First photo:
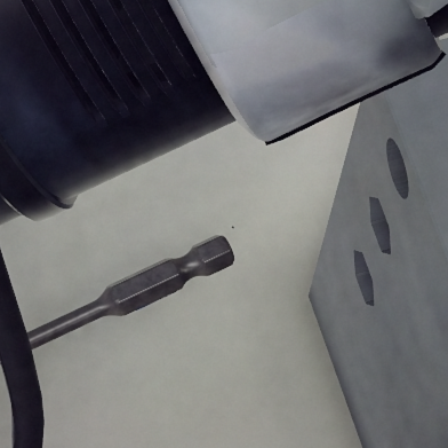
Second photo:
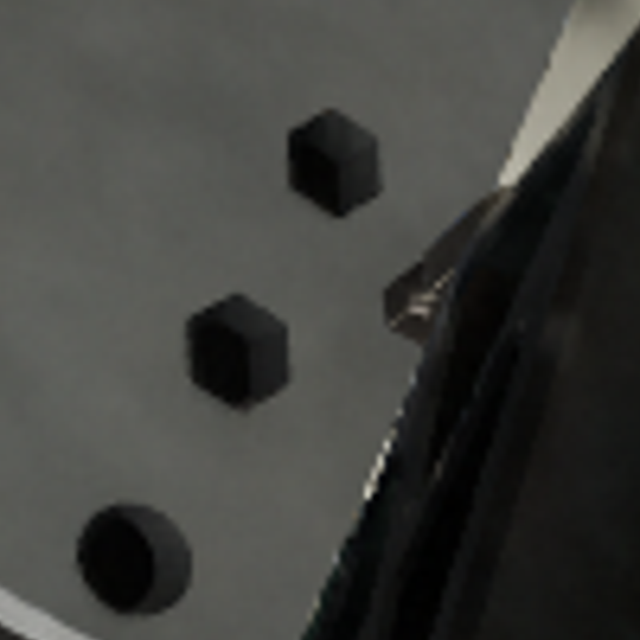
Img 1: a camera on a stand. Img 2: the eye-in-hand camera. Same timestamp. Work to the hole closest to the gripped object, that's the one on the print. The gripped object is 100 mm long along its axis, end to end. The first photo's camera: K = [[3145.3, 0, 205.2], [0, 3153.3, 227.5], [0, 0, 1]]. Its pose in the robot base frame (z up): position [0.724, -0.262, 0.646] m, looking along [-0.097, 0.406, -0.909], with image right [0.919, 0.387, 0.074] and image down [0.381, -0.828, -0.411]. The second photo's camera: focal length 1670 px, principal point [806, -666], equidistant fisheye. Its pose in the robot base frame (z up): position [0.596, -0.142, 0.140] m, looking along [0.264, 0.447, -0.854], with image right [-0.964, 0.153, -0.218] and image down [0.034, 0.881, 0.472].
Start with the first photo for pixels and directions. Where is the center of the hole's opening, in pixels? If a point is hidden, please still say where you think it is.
[380, 225]
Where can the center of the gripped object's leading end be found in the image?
[228, 247]
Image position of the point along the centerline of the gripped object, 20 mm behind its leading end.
[138, 290]
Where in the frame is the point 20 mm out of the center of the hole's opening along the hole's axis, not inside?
[285, 250]
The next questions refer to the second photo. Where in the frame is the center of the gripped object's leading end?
[413, 312]
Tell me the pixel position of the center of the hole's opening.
[239, 352]
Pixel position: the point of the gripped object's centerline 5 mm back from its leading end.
[431, 296]
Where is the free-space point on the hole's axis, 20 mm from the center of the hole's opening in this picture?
[318, 323]
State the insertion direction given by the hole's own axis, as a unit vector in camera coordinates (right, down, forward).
[-0.63, 0.60, 0.49]
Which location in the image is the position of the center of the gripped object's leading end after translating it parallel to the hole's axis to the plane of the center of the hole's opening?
[282, 358]
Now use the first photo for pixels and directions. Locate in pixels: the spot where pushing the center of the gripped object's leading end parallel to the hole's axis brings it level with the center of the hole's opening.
[371, 209]
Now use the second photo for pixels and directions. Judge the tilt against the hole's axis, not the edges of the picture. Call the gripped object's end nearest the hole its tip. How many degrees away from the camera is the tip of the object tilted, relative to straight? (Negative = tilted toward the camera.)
4°
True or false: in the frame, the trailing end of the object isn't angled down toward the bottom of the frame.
True
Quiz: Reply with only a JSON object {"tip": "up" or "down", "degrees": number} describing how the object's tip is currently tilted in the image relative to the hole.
{"tip": "down", "degrees": 9}
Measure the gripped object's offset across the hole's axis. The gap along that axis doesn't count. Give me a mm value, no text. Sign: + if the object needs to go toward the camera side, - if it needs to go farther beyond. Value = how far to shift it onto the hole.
4.4
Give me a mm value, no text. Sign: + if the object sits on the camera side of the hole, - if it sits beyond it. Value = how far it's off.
-4.4
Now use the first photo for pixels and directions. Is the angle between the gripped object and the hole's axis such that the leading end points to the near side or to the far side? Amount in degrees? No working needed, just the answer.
Far side, 1°
